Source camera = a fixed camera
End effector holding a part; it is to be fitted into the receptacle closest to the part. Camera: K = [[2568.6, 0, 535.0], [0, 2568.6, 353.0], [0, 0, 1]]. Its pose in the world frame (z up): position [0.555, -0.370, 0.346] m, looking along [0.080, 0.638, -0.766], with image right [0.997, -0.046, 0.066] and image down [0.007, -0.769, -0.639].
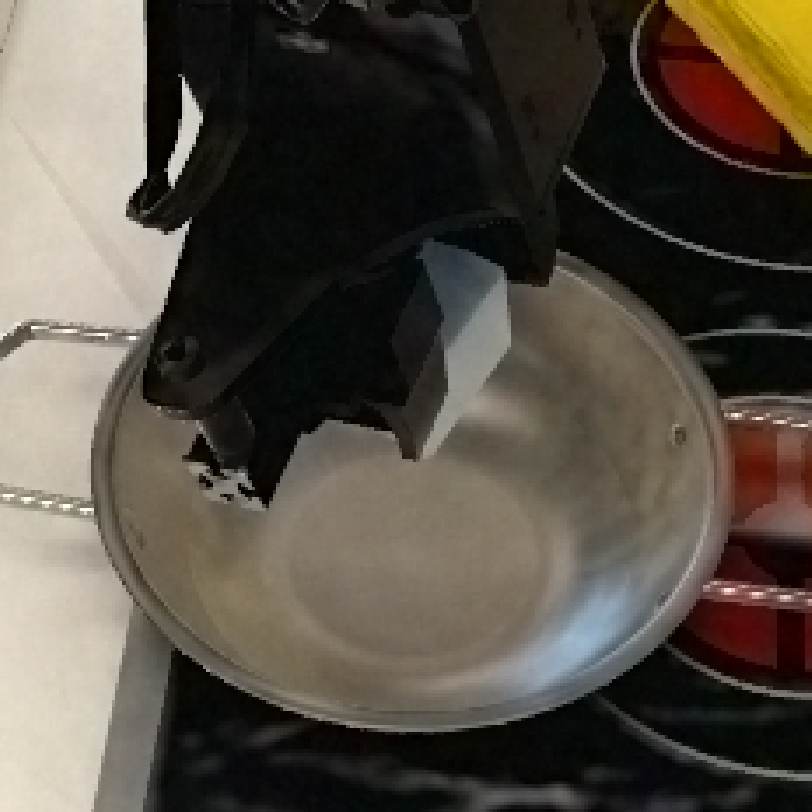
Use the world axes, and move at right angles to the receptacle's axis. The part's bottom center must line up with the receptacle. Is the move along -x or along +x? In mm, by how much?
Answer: 1.6 mm +x
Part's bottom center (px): (404, 365)
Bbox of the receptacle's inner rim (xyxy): [116, 233, 712, 708]
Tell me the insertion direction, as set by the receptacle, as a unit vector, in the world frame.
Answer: [0.00, 0.00, -1.00]
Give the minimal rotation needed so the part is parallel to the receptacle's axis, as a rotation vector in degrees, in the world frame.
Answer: [-10, 5, 0]
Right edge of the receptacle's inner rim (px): (712, 466)
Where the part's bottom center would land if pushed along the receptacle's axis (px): (403, 384)
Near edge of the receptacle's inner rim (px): (403, 708)
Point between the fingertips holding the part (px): (433, 347)
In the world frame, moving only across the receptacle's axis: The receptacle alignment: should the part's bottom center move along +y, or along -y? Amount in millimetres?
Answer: 13.6 mm -y
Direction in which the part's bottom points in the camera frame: [0.01, 0.49, 0.87]
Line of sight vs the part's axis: 29°
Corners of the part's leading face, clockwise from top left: (379, 271), (514, 343), (429, 462), (293, 387)
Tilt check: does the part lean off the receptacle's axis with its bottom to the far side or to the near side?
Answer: Far side
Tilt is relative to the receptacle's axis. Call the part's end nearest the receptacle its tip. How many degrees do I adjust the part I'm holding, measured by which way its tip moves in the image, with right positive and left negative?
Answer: -4°
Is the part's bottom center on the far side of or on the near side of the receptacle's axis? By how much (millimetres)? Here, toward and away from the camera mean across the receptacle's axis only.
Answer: 13.5 mm to the far side
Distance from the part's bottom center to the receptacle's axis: 13.7 mm
